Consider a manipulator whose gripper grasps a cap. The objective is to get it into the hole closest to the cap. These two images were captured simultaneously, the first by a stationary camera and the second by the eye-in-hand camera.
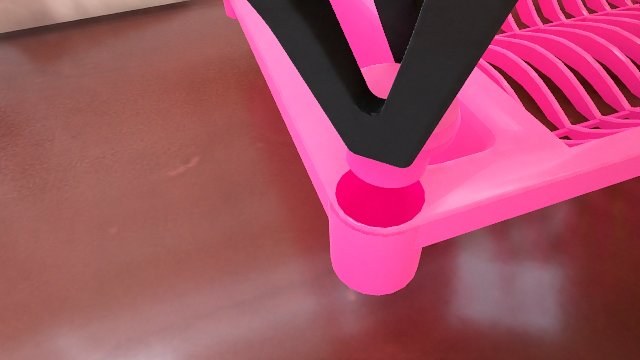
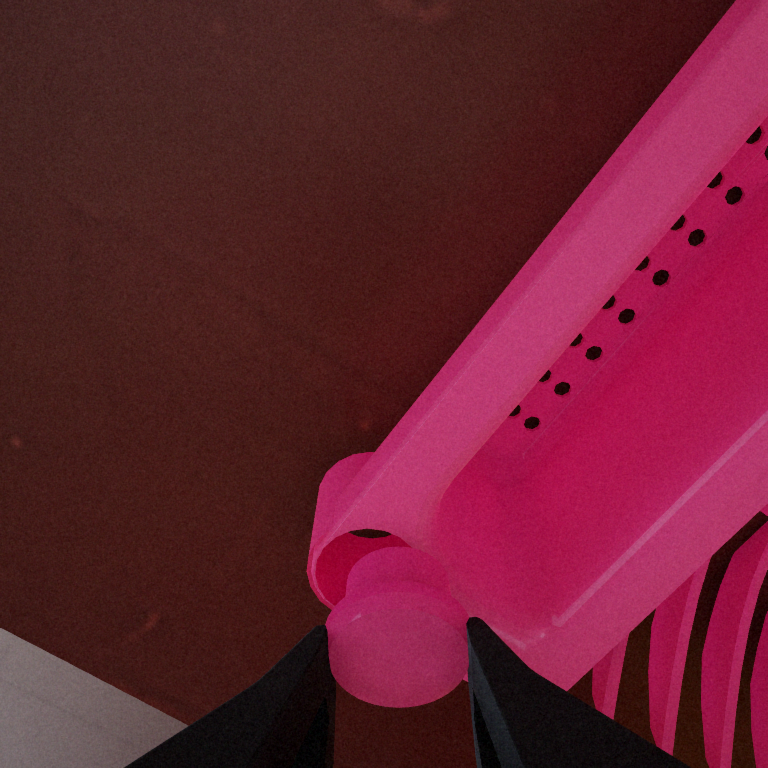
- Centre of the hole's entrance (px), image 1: (379, 192)
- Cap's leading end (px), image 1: (386, 156)
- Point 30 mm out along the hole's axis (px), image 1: (388, 100)
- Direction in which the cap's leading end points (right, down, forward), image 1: [-0.03, 0.65, 0.76]
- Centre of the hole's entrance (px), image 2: (368, 573)
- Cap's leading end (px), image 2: (398, 586)
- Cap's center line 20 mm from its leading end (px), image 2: (398, 660)
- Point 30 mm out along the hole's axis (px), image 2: (364, 672)
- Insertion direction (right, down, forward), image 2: [0.01, -0.40, 0.92]
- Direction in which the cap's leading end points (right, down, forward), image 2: [0.01, -0.49, 0.87]
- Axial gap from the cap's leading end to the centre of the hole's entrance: 7.2 mm
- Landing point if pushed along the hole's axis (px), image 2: (397, 565)
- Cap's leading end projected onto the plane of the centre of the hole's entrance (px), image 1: (384, 175)

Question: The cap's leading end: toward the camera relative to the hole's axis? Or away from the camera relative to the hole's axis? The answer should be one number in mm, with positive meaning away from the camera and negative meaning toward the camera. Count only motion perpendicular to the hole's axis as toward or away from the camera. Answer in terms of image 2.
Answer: -2.3

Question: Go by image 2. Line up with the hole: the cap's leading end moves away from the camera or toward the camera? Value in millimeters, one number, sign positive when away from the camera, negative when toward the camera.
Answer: 2.3

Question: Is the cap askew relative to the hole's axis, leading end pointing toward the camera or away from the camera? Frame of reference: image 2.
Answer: Toward

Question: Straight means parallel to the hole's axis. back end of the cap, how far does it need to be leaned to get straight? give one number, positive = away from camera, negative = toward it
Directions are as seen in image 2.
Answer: -6°
